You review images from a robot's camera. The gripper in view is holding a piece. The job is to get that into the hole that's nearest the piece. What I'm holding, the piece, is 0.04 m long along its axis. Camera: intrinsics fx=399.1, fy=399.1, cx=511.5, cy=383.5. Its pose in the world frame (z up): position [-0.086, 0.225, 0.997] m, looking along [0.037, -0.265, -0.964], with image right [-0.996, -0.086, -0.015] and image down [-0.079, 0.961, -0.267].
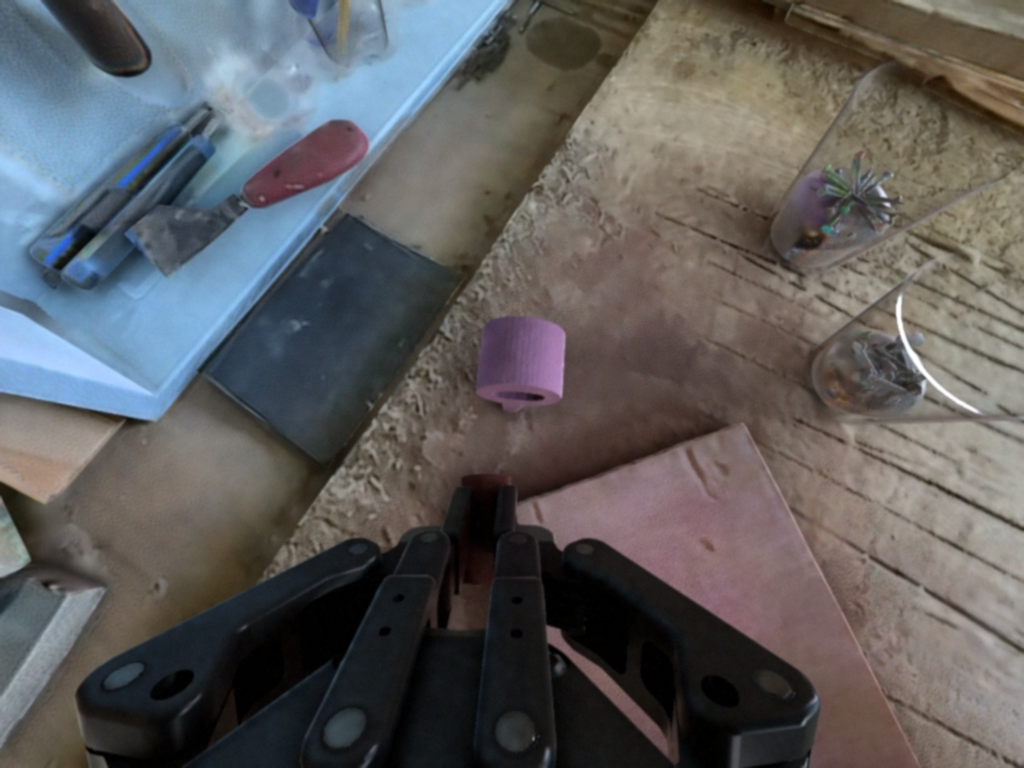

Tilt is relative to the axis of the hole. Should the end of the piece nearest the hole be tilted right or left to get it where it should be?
right
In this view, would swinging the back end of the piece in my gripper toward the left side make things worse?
No
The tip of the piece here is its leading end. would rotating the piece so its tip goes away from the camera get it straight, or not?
no
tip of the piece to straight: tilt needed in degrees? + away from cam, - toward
-3°
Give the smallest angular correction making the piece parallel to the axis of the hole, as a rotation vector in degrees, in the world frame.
[-3, 0, -5]
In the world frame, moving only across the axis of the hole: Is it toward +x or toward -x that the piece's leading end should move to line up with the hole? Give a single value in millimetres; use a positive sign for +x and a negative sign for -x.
-10
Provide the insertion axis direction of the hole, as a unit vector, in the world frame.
[0.00, -1.00, 0.00]
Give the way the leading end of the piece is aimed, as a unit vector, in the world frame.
[0.09, -0.99, -0.06]
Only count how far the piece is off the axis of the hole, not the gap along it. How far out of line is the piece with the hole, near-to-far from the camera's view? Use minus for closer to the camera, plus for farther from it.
-7 mm
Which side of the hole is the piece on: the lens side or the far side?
the lens side
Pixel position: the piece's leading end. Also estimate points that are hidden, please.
[486, 475]
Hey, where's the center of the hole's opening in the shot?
[518, 396]
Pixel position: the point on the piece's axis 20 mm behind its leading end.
[484, 527]
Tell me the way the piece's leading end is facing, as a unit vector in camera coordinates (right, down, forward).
[0.00, -0.95, 0.32]
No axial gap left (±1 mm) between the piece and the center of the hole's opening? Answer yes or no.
No
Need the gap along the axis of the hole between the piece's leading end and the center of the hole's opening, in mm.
36
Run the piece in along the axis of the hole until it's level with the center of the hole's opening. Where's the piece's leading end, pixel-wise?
[494, 390]
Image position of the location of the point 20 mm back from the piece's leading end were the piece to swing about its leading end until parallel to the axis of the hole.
[480, 526]
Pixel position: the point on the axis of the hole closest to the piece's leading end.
[511, 478]
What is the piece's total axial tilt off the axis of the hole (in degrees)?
6
